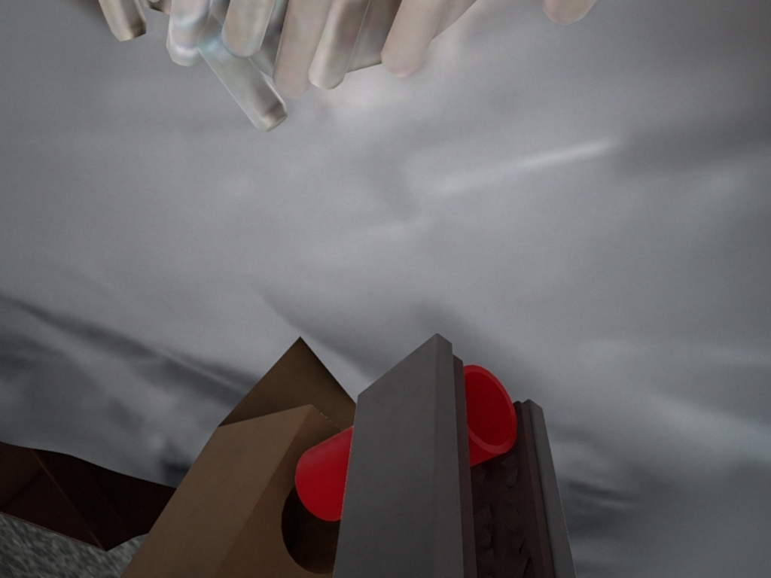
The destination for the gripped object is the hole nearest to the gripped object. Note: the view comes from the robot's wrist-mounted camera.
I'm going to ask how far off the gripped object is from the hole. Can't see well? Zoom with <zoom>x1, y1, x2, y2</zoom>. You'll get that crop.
<zoom>200, 178, 600, 578</zoom>
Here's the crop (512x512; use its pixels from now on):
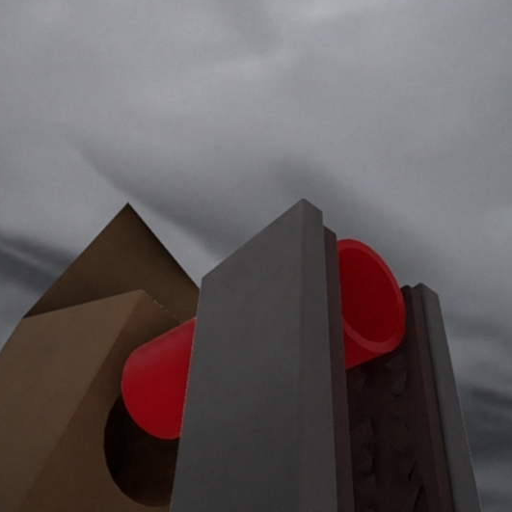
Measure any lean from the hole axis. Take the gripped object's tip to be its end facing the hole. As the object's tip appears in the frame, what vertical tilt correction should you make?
Tip tilted up
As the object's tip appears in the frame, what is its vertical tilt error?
Tip tilted down
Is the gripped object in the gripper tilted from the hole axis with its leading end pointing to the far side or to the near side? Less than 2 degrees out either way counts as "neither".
Near side
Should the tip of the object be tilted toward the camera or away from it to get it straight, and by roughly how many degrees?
Away from the camera, 6°
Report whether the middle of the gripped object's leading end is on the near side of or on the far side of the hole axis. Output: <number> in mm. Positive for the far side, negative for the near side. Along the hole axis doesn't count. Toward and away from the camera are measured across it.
-2.8
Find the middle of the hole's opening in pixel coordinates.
(158, 440)
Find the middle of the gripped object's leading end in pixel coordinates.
(157, 392)
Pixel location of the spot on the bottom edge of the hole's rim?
(161, 507)
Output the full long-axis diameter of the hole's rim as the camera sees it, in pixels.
132
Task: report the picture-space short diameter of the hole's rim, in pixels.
106
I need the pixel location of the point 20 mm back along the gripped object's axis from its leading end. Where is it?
(242, 352)
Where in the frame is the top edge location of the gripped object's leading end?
(149, 345)
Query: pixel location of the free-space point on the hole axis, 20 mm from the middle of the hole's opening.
(234, 437)
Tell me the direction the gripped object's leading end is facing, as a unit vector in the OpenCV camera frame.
[-0.65, 0.44, 0.62]
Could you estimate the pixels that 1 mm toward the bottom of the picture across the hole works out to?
6.6
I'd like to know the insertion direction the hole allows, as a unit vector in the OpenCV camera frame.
[-0.60, 0.24, 0.76]
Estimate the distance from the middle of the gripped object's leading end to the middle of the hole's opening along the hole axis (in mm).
4.6
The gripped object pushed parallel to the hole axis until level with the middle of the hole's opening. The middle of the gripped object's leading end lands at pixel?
(141, 393)
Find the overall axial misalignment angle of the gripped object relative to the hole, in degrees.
14
